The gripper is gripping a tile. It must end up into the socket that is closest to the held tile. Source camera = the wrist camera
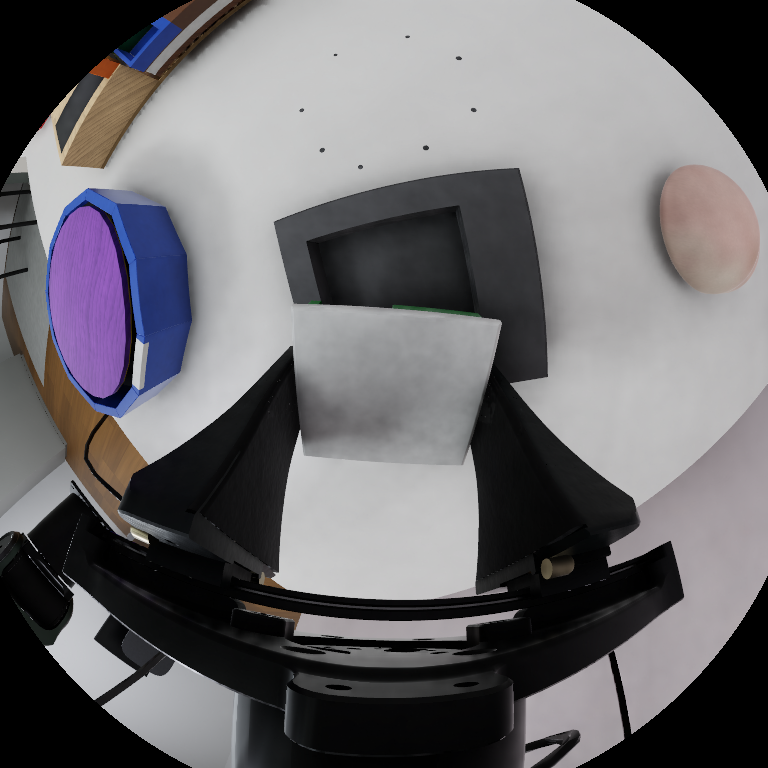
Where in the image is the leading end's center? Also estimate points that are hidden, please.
(390, 366)
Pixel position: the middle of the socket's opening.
(393, 280)
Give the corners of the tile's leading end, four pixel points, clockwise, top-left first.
(310, 300), (478, 313), (455, 422), (315, 412)
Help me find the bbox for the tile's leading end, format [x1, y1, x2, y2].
[310, 300, 478, 422]
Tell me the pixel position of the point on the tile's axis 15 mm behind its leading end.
(390, 386)
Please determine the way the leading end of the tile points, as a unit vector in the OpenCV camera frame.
[0.02, -0.49, 0.87]
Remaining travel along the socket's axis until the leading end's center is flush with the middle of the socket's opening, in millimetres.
Can't tell exactly from nearly end-on: about 2 to 14 mm. A look from the side would help.
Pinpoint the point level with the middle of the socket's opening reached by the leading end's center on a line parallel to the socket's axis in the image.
(392, 359)
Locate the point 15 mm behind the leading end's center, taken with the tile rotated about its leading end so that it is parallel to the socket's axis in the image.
(385, 381)
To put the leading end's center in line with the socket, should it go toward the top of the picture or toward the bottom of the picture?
up
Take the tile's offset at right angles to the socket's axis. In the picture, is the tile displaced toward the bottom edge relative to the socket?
Yes
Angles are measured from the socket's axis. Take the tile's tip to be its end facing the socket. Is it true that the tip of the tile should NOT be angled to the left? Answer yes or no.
yes
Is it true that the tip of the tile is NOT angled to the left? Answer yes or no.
no
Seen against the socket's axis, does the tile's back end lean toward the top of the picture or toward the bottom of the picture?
down
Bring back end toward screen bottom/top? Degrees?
Toward screen top, 6.6°
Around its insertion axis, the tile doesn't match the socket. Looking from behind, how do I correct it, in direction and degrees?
Counter-clockwise by 17.1°
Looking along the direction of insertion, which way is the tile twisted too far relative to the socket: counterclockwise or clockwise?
clockwise
